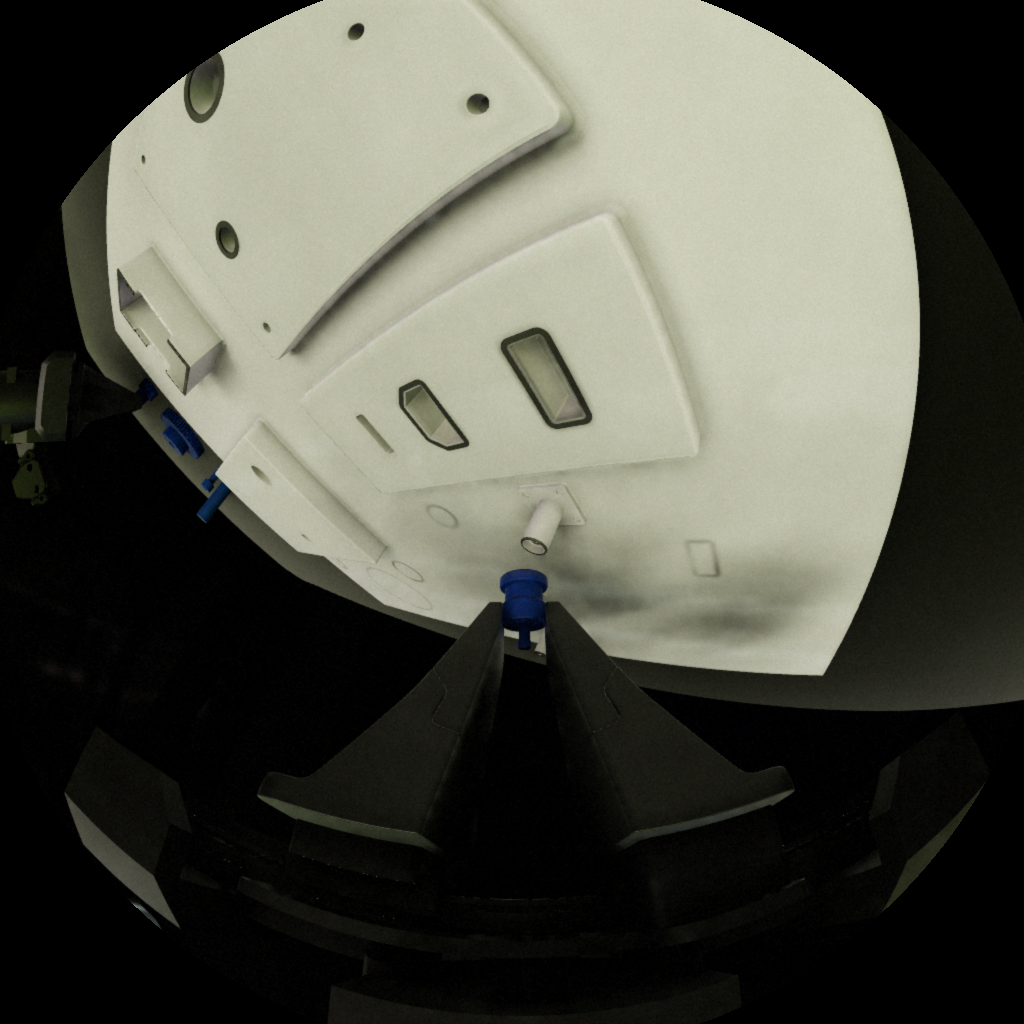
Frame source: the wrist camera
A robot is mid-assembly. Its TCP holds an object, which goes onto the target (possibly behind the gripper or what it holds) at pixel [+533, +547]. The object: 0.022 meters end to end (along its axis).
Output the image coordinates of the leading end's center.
(523, 579)

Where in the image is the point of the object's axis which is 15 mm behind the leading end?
(524, 626)

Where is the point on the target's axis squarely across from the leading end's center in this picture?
(524, 566)

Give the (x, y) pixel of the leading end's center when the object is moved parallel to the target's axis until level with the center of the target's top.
(531, 560)

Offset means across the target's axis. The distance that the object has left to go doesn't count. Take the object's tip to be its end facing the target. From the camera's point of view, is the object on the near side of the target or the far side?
The far side.

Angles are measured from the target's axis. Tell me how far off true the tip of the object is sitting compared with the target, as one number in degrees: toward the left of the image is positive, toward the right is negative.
22°

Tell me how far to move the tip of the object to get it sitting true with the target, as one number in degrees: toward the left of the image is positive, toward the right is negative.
-22°

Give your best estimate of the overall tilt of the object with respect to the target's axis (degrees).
23
